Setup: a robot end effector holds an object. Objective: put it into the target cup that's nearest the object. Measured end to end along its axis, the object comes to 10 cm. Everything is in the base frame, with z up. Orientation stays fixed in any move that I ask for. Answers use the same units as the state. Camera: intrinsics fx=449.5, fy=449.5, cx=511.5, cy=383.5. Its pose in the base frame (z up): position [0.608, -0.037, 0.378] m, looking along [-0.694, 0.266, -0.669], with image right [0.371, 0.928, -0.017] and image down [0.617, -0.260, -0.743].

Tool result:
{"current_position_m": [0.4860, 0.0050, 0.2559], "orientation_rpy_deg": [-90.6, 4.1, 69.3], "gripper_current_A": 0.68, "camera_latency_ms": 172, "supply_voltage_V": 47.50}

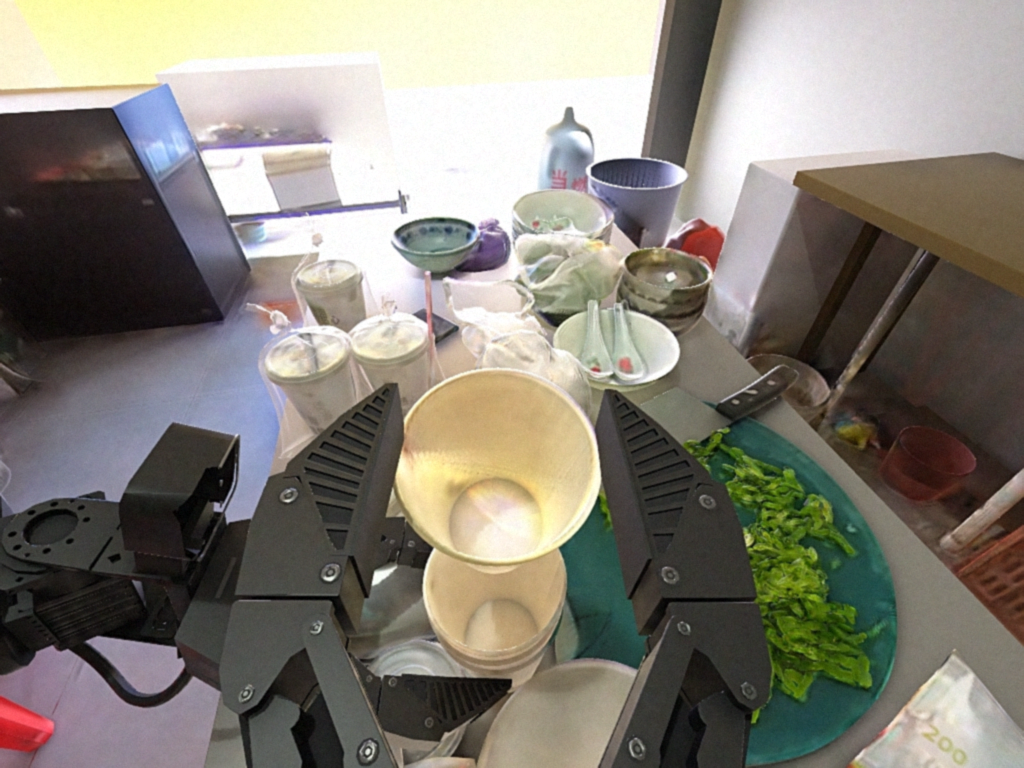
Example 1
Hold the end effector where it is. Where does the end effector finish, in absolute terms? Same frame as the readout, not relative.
[0.4860, 0.0050, 0.2559]

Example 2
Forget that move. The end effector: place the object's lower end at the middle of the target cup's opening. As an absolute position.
[0.5056, -0.0033, 0.2391]
